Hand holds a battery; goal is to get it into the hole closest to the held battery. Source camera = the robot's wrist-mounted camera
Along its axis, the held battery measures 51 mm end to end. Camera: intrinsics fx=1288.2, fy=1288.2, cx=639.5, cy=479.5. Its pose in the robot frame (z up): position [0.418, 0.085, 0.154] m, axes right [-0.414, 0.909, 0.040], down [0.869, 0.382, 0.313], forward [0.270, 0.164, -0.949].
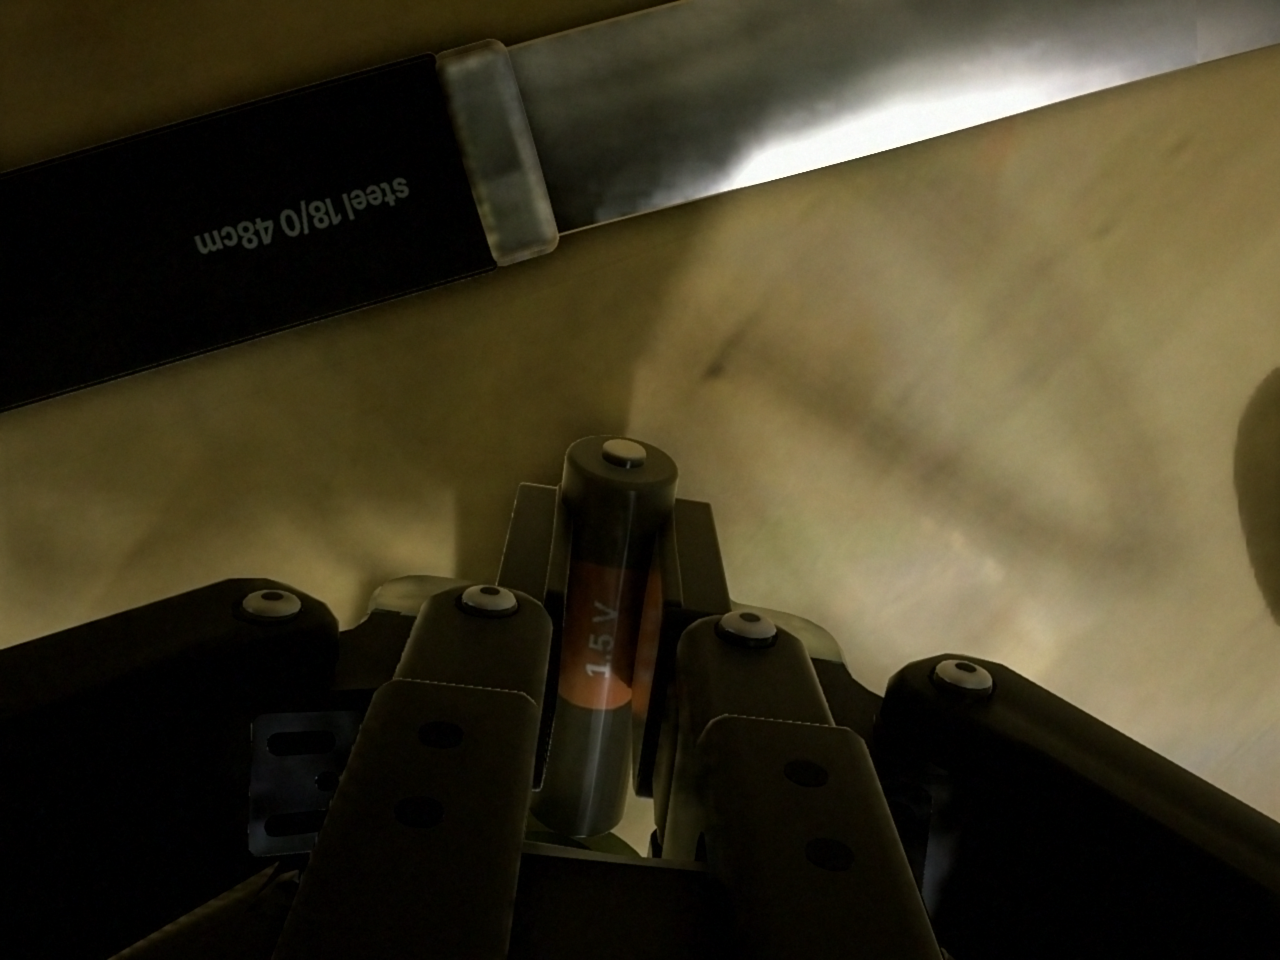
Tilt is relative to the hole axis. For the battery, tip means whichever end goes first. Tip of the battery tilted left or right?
Right

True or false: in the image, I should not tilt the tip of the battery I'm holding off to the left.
False

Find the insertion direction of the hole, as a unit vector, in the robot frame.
[0.99, 0.12, 0.00]

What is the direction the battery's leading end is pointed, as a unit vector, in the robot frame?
[0.96, 0.27, -0.11]

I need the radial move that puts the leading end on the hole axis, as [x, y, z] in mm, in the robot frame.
[0.1, -0.4, 7.7]

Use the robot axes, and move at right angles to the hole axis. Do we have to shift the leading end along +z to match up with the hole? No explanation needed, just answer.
Yes

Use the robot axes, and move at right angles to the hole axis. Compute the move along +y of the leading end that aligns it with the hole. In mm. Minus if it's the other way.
-0.4

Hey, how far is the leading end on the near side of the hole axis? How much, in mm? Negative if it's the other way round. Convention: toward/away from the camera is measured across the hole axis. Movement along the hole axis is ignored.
-7.7

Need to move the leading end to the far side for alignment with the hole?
No

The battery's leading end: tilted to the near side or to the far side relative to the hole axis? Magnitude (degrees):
Far side, 8°

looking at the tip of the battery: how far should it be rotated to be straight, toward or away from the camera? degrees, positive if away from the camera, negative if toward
-8°

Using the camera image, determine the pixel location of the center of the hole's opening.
(559, 871)

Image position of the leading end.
(574, 806)

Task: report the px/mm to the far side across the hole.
4.6

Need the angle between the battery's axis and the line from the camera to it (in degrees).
51°

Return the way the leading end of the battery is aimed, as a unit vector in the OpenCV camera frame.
[-0.16, 0.90, 0.41]
